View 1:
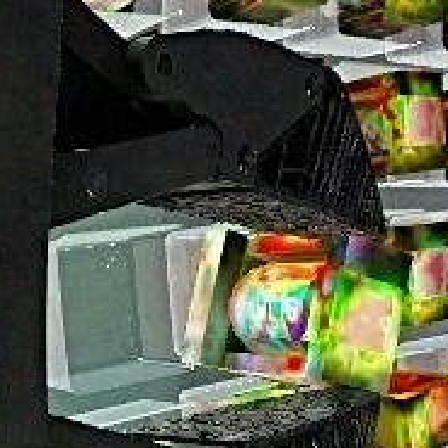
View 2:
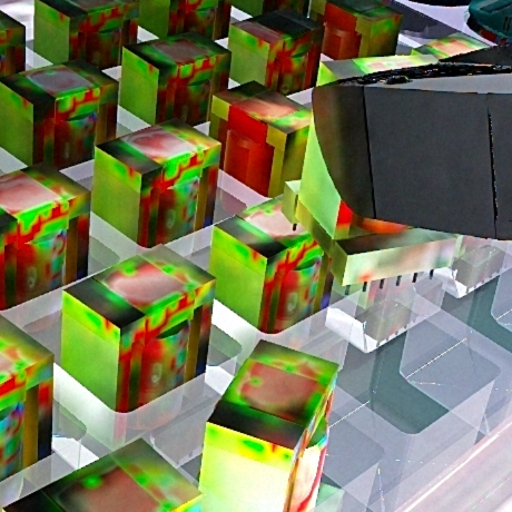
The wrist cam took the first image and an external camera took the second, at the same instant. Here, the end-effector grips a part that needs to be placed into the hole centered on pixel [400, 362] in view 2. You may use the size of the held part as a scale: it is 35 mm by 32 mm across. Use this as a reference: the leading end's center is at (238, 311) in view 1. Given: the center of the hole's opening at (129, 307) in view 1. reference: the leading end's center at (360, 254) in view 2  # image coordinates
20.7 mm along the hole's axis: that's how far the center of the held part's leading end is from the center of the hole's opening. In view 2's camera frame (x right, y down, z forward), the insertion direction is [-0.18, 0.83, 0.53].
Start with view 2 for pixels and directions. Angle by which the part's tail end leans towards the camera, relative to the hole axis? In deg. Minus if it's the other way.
0
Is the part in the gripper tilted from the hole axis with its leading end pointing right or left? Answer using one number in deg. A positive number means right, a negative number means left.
0
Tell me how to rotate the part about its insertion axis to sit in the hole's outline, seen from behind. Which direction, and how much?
Counterclockwise, 20 degrees
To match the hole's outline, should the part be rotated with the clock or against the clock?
against
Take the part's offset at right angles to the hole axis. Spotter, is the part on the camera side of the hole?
No
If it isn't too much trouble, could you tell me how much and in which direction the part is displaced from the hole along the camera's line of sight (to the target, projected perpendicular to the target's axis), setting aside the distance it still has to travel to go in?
15.0 mm away from the camera
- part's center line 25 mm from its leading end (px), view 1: (295, 312)
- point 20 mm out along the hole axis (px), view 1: (164, 307)
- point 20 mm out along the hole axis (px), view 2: (414, 301)
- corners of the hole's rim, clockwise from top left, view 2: (292, 353), (390, 297), (505, 371), (411, 437)
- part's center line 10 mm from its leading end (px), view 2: (367, 222)
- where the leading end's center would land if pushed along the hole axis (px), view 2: (348, 316)
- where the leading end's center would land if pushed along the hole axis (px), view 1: (198, 310)
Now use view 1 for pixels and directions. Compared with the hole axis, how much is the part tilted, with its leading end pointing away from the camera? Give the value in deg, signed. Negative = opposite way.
0
